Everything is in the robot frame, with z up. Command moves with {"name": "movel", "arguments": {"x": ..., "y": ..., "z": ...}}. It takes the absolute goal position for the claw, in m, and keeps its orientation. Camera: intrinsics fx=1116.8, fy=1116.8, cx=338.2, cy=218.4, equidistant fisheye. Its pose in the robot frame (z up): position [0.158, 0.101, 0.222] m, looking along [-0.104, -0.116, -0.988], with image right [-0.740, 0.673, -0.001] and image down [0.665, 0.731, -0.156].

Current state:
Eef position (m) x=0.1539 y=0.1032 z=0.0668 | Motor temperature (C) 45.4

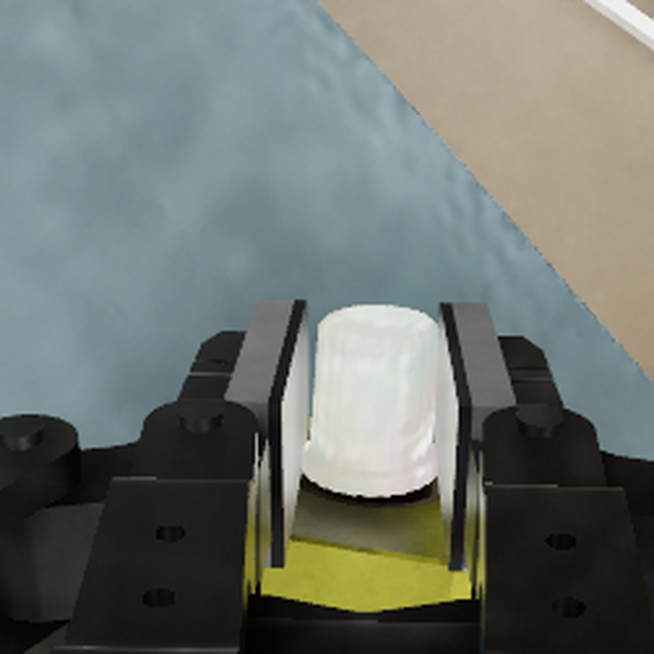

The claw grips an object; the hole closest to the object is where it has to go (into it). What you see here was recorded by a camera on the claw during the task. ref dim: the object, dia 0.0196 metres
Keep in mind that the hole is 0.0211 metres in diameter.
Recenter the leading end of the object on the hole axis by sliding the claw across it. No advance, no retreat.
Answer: {"name": "movel", "arguments": {"x": 0.1525, "y": 0.1017, "z": 0.0595}}

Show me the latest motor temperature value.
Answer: 45.4 C
